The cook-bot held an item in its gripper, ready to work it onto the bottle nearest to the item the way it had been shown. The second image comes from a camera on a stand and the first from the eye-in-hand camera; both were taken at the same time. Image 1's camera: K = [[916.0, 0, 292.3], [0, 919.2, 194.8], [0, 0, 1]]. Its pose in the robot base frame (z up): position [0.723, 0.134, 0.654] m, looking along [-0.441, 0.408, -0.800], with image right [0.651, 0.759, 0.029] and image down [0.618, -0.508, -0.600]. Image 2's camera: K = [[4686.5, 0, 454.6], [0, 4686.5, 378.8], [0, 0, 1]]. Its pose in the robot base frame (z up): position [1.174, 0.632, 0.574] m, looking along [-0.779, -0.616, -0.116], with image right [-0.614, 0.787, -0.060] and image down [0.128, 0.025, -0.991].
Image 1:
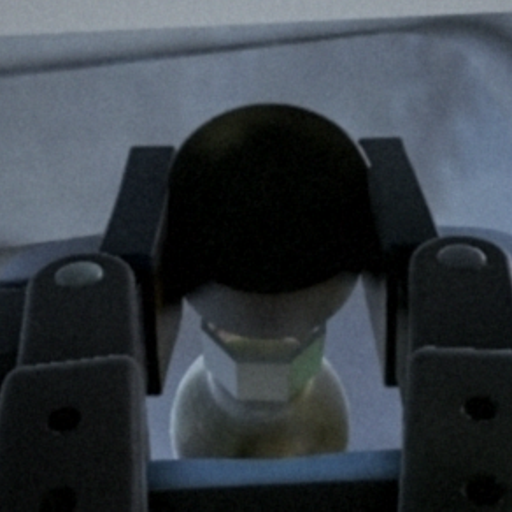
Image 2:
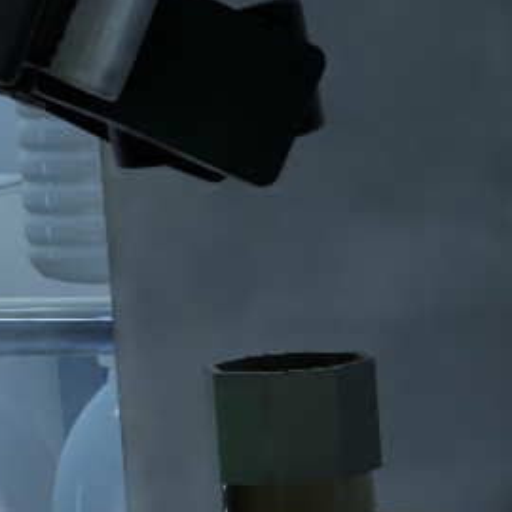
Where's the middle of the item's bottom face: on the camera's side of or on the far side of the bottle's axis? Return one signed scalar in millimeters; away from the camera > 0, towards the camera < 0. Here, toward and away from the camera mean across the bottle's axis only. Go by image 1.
-8
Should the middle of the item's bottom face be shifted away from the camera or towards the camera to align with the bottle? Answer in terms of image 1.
Away
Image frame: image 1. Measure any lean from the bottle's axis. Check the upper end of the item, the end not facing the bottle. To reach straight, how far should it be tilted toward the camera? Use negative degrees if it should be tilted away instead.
-7°
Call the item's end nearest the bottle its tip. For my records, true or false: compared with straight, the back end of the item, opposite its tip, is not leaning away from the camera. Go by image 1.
True
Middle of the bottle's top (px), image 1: x=264, y=307
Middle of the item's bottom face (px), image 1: x=267, y=249
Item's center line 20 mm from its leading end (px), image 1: x=268, y=186
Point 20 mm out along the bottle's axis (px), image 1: x=264, y=249
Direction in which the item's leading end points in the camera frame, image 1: [-0.03, 0.49, 0.87]
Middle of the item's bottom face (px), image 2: x=221, y=147
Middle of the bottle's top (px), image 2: x=288, y=361
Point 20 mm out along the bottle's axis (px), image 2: x=279, y=224
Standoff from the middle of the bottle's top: 32 mm
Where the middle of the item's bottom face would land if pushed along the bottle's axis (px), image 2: x=235, y=365
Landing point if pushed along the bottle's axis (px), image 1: x=266, y=343
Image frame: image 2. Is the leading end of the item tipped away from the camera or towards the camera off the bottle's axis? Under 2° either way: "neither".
neither
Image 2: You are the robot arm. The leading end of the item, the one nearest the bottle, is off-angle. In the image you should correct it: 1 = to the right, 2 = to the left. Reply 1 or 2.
2
